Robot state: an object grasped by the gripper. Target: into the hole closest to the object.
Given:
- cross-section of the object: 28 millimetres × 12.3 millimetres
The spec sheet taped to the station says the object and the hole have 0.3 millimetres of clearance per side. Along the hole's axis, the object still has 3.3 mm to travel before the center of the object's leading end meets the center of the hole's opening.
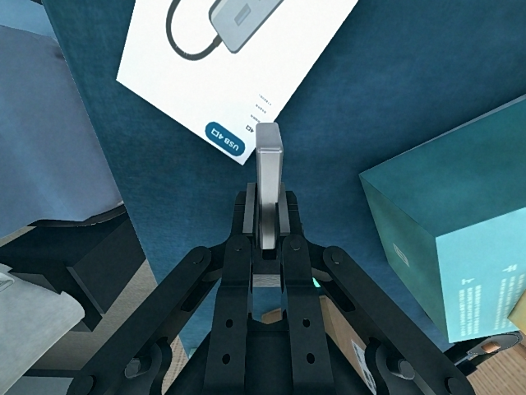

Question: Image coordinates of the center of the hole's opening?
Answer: (269, 243)
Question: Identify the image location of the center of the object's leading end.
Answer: (267, 235)
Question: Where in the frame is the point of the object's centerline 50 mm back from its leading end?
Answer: (267, 196)
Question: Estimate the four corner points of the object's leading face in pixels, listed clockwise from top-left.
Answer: (259, 222), (272, 222), (275, 249), (260, 250)
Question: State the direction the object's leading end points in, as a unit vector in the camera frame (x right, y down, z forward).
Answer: [0.01, 0.68, 0.73]
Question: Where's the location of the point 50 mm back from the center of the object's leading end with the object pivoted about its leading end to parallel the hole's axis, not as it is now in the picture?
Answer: (266, 197)
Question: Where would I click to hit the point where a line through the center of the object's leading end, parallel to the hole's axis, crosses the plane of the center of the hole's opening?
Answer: (267, 237)
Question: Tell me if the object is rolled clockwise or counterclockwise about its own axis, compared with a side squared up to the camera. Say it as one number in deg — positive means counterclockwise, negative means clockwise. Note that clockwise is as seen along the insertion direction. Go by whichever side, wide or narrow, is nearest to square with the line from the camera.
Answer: 4
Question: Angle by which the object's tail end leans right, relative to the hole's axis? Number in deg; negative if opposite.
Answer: 1
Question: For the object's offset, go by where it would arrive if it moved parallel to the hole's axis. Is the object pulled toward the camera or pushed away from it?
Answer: pushed
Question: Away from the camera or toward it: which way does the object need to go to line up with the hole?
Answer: toward
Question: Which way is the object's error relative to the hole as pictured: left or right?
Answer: Left
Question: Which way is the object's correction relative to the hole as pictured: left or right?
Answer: Right
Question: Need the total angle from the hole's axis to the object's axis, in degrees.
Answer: 1 deg
